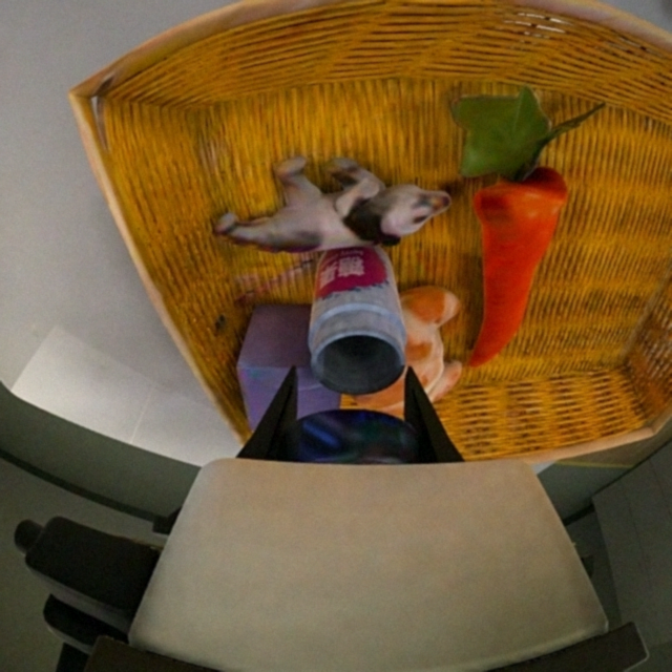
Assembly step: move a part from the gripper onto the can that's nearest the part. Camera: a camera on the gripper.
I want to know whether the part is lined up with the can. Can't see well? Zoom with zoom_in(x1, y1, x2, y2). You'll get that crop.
zoom_in(230, 270, 440, 480)
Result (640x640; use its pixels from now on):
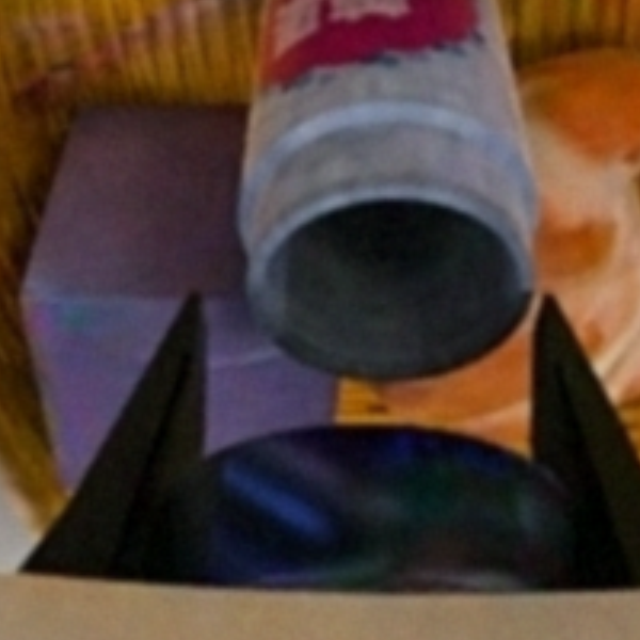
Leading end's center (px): (368, 524)
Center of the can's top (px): (391, 294)
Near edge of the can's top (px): (390, 184)
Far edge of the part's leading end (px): (371, 598)
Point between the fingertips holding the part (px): (370, 316)
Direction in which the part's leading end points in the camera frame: [0.04, -0.73, 0.68]
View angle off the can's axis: 48°
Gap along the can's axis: 33.0 mm
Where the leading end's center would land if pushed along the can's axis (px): (366, 321)
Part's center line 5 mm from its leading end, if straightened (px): (368, 560)
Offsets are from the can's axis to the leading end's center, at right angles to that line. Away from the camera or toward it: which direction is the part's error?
Away from the camera.
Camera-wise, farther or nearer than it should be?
Farther
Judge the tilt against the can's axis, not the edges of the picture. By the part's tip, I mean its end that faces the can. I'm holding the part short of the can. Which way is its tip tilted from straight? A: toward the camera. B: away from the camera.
A
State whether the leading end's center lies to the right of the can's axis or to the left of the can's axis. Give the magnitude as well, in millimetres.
3.6 mm left
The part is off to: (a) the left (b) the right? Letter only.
a
